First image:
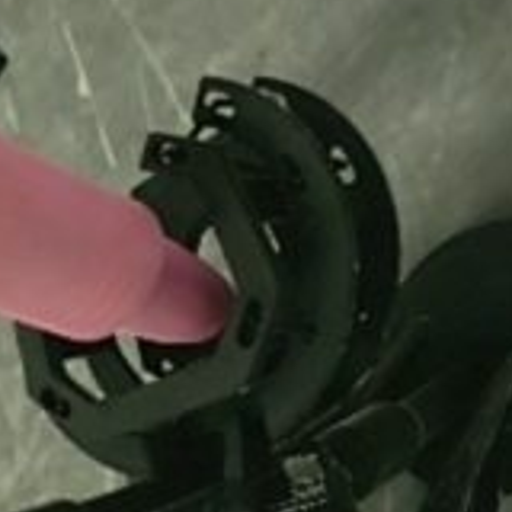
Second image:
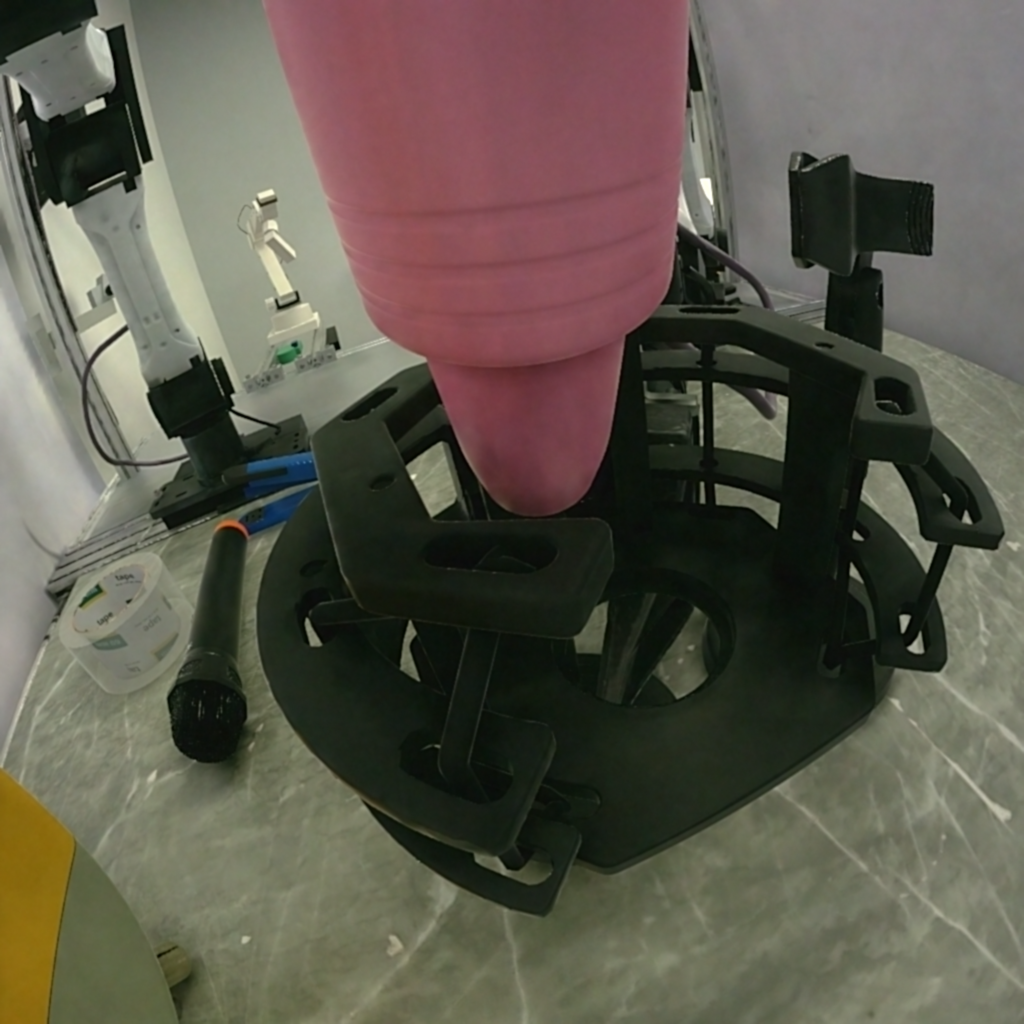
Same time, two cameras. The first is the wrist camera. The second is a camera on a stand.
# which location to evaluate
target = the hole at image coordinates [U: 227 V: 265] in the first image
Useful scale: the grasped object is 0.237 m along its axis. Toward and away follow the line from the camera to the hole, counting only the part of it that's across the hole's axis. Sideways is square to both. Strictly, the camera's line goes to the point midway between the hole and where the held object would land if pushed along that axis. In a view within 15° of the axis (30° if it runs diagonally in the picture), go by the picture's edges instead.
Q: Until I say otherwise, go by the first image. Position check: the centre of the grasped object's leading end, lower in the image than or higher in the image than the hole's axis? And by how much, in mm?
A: lower, 10 mm
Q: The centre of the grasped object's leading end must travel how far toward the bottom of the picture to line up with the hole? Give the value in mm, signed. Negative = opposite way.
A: -10
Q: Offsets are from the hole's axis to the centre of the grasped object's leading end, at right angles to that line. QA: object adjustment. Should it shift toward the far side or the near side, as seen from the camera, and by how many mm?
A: Far side, 12 mm
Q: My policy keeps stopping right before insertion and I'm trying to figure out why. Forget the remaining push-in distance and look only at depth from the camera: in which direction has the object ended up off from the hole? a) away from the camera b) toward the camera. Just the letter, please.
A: b
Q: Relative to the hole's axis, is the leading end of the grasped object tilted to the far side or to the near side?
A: near side
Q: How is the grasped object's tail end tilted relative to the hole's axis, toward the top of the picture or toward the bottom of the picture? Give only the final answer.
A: up
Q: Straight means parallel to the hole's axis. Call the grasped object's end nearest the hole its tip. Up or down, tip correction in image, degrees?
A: Up 21.8°
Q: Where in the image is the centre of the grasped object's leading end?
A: (208, 309)
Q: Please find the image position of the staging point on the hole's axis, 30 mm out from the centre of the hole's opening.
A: (159, 278)
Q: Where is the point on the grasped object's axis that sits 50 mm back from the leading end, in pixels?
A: (60, 252)
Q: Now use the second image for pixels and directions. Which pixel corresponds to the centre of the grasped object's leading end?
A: (539, 475)
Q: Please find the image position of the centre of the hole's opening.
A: (642, 626)
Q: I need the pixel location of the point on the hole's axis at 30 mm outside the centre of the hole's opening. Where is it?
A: (632, 480)
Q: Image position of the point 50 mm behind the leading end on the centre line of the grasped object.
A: (499, 141)
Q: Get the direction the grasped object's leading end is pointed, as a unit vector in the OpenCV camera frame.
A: [0.11, 0.55, 0.83]
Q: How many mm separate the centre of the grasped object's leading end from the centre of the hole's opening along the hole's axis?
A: 28 mm
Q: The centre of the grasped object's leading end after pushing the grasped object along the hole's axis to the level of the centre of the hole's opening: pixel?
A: (564, 602)
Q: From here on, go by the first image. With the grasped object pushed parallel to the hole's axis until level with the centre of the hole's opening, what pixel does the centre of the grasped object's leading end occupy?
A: (269, 293)
